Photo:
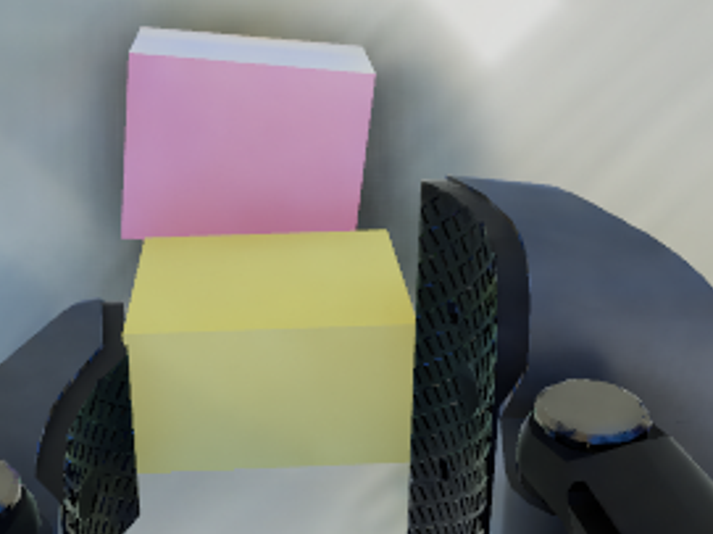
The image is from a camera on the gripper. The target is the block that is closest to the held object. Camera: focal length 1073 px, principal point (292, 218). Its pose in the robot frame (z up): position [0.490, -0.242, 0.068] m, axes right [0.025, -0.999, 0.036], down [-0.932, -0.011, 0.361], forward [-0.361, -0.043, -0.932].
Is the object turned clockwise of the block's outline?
No.
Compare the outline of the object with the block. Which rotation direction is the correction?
Clockwise
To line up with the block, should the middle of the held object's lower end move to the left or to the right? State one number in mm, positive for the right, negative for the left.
-2.6
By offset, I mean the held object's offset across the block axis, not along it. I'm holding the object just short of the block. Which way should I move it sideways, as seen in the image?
Left.
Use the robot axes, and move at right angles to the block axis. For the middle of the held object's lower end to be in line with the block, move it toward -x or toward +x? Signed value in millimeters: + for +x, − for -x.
17.7
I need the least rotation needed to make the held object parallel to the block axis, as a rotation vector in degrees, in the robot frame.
[0, 0, 0]
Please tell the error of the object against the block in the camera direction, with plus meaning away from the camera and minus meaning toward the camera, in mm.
+17.8 mm
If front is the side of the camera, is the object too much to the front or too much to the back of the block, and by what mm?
Too much to the back, 17.8 mm.
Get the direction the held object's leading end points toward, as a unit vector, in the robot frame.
[0.00, 0.00, -1.00]
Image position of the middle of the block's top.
(245, 157)
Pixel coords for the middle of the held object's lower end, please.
(268, 294)
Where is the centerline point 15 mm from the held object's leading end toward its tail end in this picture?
(270, 350)
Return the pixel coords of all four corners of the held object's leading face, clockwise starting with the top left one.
(145, 237), (387, 229), (386, 348), (154, 357)
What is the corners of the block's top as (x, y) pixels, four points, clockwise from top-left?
(128, 51), (376, 72), (353, 256), (120, 238)
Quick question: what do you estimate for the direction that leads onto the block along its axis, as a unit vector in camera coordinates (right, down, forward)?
[-0.04, -0.36, 0.93]
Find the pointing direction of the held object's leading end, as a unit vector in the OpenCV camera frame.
[-0.03, -0.36, 0.93]
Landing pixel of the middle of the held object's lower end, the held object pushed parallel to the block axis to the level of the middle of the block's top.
(268, 289)
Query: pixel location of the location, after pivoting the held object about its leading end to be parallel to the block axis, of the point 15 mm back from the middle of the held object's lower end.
(270, 350)
